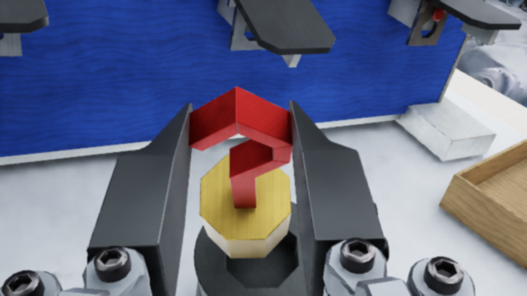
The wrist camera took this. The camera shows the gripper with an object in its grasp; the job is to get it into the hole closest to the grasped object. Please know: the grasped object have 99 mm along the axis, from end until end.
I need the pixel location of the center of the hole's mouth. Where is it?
(261, 251)
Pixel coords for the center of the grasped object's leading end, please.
(247, 219)
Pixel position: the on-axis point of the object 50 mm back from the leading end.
(243, 176)
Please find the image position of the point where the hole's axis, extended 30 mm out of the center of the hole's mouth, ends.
(261, 221)
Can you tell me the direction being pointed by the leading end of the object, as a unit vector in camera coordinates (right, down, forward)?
[0.00, 0.41, 0.91]
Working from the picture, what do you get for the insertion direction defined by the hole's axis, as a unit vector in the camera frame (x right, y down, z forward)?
[-0.01, 0.59, 0.81]
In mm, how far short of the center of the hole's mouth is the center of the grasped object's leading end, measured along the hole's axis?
27 mm
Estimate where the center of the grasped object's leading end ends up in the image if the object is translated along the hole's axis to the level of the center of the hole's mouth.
(248, 246)
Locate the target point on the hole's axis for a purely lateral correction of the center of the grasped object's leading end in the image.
(261, 225)
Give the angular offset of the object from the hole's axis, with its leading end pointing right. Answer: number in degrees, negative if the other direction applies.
0
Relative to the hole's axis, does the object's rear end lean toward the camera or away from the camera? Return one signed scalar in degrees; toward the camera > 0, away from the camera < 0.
12
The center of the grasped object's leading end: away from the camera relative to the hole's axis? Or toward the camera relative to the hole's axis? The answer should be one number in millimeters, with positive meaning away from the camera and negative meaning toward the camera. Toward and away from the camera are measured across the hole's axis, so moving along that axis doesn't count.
3
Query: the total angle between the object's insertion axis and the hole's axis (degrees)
12 degrees
